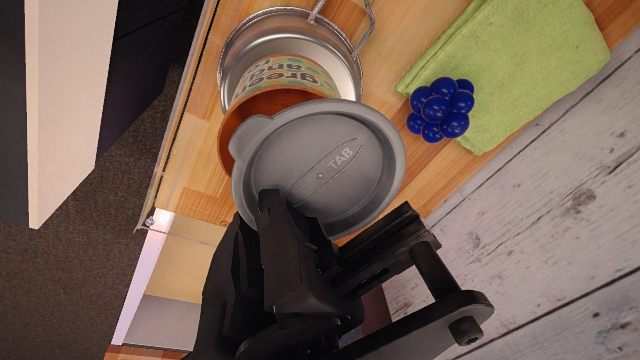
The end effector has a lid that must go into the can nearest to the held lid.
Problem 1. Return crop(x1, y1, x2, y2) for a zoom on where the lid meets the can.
crop(160, 20, 500, 360)
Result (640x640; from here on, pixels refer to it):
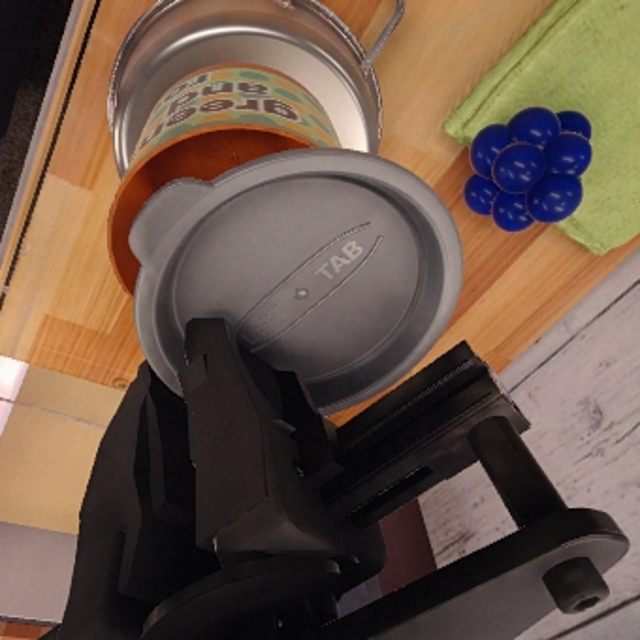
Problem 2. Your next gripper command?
Tilt the lid's tail end 7° left, pivoting on its leading end. Move the lid 12.1 mm left and 3.2 mm away from the camera. Then guide it straight in.
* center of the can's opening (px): [243, 253]
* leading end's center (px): [300, 292]
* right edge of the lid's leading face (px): [422, 274]
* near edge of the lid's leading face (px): [296, 170]
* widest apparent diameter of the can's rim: 256 px
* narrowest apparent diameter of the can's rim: 214 px
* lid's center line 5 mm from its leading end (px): [306, 307]
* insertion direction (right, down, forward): [-0.09, -0.62, 0.78]
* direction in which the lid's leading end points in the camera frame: [-0.22, -0.59, 0.78]
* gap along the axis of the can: 21.4 mm
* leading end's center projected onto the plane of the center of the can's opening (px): [292, 238]
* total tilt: 7°
